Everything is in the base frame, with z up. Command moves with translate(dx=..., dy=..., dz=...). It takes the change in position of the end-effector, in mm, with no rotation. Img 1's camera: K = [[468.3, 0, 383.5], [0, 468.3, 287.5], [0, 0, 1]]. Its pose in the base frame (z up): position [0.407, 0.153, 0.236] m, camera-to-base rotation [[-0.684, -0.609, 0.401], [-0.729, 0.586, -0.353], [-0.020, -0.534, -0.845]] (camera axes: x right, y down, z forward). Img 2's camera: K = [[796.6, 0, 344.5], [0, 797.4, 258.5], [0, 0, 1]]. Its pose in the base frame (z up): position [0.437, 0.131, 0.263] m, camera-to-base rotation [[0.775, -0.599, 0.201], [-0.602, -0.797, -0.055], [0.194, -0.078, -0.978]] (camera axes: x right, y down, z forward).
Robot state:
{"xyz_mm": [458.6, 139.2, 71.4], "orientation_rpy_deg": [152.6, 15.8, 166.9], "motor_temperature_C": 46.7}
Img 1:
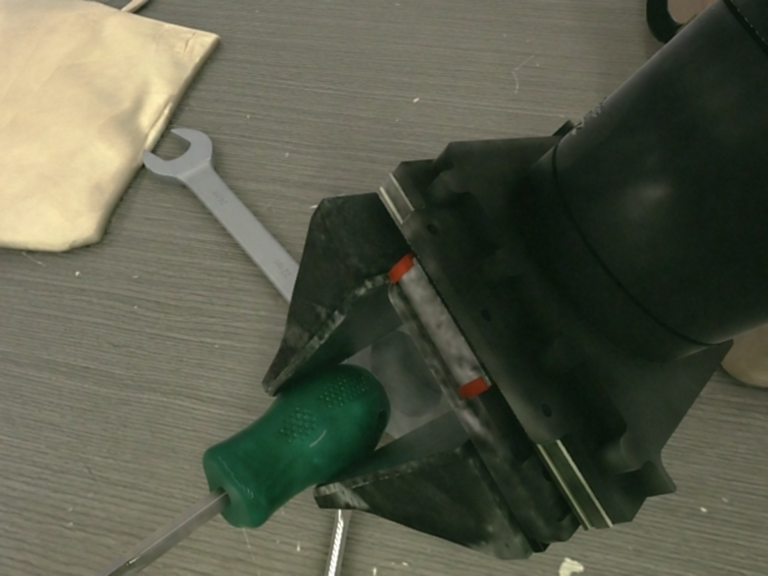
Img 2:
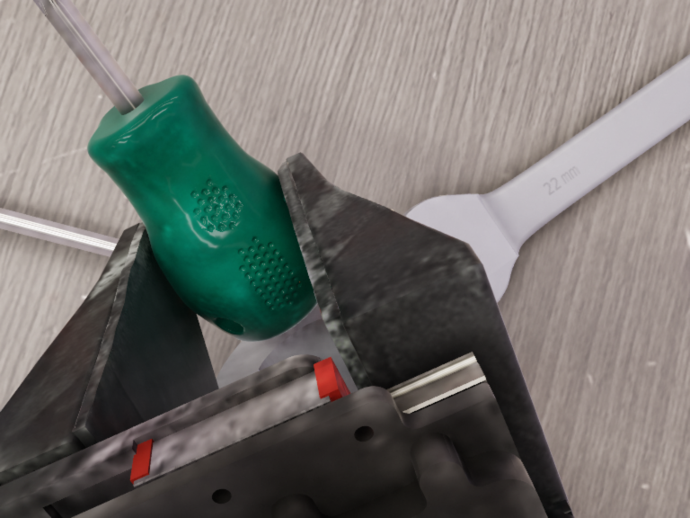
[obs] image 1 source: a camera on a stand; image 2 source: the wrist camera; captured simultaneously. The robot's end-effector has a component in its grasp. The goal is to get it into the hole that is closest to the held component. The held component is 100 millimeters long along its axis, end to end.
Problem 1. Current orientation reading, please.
[152.6, 15.8, 166.9]

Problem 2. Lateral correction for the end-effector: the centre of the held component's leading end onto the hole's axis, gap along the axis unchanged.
translate(dx=-2.5, dy=-1.6, dz=2.8)
